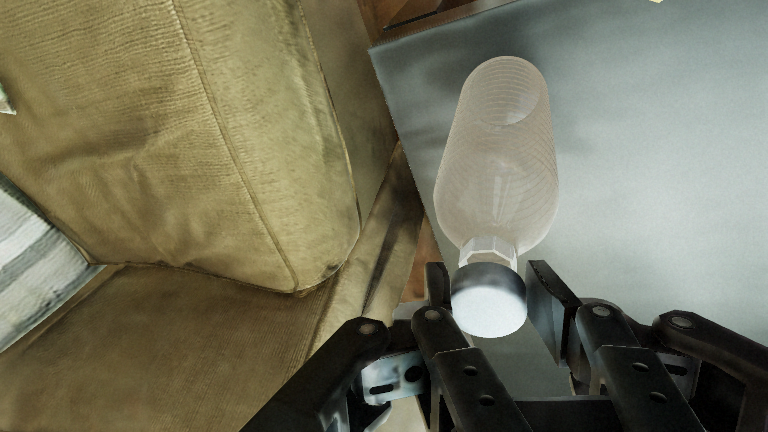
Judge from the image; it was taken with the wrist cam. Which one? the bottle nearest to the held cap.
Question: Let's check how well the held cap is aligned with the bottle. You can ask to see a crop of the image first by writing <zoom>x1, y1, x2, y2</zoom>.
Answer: <zoom>420, 210, 540, 330</zoom>
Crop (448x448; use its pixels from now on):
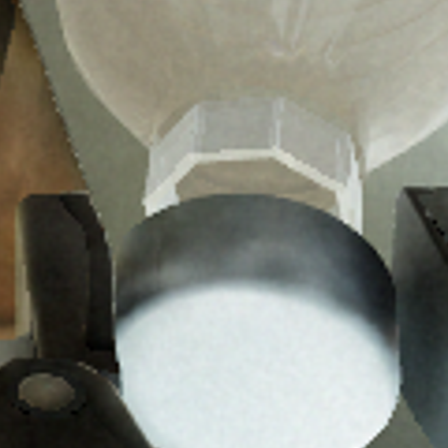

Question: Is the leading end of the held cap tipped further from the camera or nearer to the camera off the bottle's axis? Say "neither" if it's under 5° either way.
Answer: neither

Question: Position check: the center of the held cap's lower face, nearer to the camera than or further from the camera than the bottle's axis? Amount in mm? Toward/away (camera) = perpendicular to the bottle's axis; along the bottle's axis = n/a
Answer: 2.9 mm nearer

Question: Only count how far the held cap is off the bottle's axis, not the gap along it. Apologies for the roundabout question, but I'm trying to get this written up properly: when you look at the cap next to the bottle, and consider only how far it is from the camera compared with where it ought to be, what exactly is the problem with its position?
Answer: It's too close to the camera

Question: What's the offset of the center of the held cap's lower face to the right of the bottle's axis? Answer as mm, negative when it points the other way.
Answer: 0.1

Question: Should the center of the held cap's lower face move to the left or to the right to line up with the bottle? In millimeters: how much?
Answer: 0.1 mm left
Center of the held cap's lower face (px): (247, 294)
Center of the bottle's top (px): (251, 226)
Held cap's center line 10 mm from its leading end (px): (244, 365)
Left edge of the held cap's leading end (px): (105, 280)
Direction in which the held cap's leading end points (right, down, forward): [0.22, -0.59, 0.78]
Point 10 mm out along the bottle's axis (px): (246, 290)

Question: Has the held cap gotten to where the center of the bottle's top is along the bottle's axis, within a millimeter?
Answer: No
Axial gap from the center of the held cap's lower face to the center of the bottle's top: 13.4 mm
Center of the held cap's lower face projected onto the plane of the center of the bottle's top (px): (253, 208)
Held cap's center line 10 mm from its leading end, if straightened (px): (242, 366)
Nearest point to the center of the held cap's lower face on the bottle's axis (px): (244, 312)
